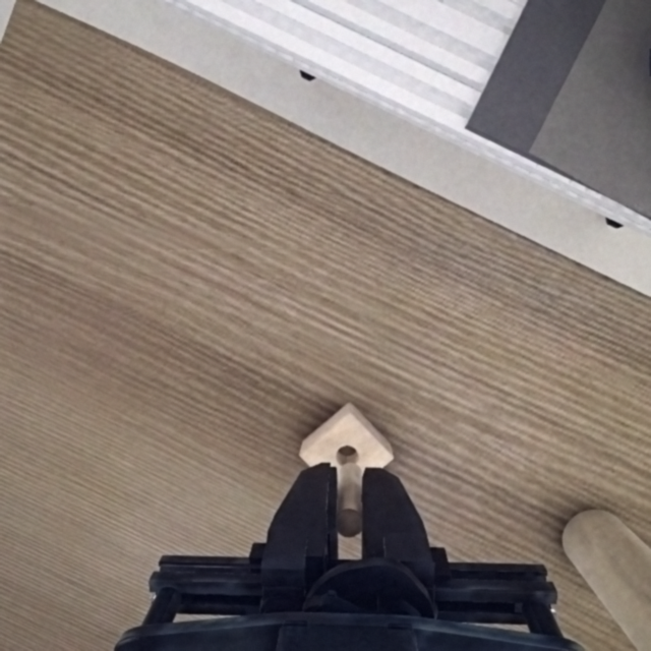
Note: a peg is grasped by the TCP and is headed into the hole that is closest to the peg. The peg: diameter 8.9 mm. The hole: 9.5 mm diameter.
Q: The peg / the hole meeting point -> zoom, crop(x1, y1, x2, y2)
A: crop(290, 390, 430, 530)
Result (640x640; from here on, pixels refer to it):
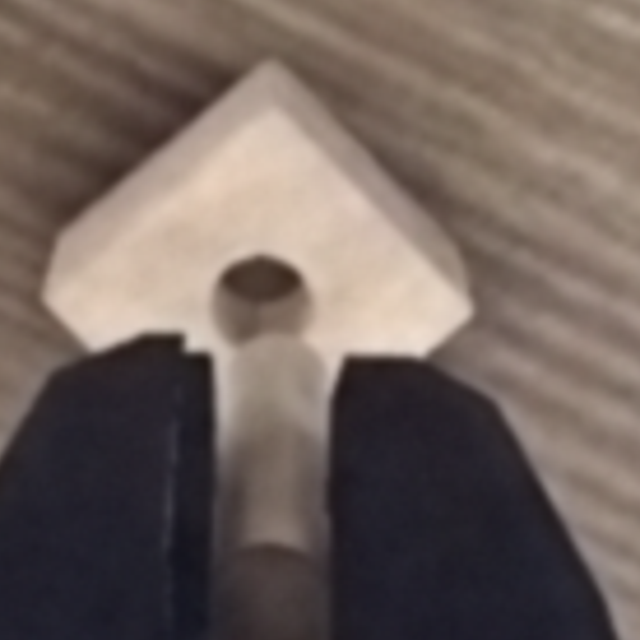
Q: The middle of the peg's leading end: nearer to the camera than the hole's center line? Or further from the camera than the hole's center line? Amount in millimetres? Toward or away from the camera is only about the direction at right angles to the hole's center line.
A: Nearer, 3.1 mm
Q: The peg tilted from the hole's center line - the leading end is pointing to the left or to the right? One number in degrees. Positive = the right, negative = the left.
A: 1
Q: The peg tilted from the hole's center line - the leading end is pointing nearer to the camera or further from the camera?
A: Further
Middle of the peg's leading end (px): [277, 382]
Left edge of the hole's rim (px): [209, 306]
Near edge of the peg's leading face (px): [278, 330]
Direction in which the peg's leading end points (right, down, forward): [0.06, -0.03, 1.00]
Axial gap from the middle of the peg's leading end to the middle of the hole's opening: 25.1 mm
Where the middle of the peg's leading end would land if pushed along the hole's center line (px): [277, 276]
